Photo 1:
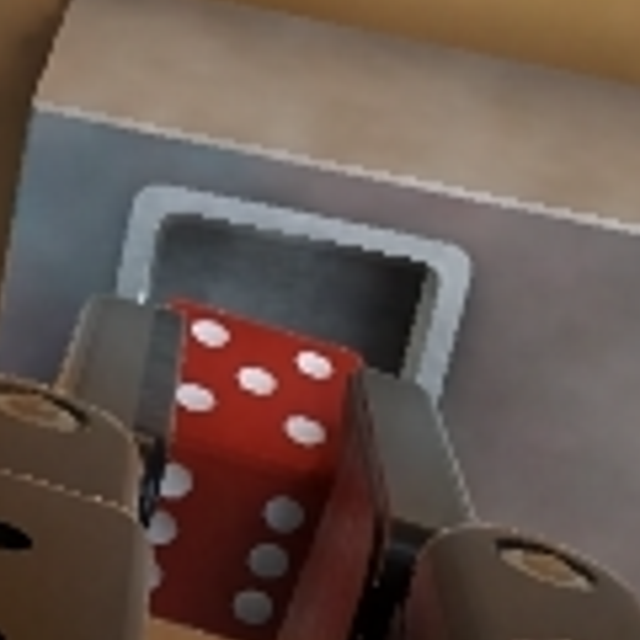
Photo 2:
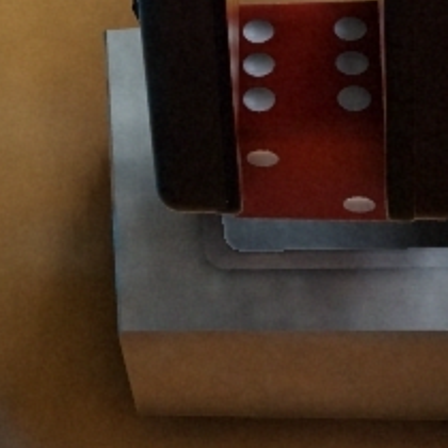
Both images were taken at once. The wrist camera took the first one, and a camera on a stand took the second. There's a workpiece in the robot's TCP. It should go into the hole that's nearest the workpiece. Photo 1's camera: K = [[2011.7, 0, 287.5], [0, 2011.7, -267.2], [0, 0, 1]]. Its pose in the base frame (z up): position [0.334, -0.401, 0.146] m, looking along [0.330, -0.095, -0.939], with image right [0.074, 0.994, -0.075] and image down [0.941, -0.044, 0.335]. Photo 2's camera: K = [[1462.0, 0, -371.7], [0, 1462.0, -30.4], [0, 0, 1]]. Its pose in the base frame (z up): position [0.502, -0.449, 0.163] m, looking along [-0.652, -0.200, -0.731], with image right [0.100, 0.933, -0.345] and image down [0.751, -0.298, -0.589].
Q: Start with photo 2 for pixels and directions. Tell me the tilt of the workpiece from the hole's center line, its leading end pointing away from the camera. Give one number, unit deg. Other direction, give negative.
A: -3

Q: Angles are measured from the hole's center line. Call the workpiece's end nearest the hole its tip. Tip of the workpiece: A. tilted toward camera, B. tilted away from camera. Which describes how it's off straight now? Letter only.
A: A

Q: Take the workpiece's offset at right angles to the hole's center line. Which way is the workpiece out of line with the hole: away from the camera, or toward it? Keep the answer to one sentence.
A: It is out of line toward the camera.

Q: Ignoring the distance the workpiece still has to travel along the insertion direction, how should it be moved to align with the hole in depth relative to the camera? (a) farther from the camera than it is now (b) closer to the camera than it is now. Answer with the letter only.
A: a

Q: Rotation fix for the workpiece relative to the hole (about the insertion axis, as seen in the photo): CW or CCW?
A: CCW

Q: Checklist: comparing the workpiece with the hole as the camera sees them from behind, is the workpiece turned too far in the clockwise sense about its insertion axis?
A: Yes

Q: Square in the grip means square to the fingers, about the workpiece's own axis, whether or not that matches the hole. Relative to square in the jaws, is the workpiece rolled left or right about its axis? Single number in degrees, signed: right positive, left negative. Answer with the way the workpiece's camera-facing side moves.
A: 1

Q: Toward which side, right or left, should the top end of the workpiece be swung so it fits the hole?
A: right

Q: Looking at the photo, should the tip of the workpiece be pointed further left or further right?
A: It should be pointed further left.
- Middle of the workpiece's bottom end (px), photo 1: (239, 405)
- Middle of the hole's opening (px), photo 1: (275, 355)
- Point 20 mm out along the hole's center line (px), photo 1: (250, 547)
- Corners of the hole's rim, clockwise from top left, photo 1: (158, 206), (446, 265), (386, 497), (112, 440)
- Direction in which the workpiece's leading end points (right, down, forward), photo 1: [0.09, -0.27, 0.96]
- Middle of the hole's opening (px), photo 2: (330, 152)
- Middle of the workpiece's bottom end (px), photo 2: (312, 156)
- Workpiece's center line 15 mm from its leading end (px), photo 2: (305, 66)
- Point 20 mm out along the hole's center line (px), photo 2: (331, 40)
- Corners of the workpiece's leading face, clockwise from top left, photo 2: (227, 92), (395, 90), (406, 227), (227, 222)
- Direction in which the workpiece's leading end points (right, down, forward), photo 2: [0.36, 0.63, 0.69]
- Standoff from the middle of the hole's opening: 3 mm
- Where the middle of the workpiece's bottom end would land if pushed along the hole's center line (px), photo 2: (312, 173)
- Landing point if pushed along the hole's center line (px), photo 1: (244, 375)
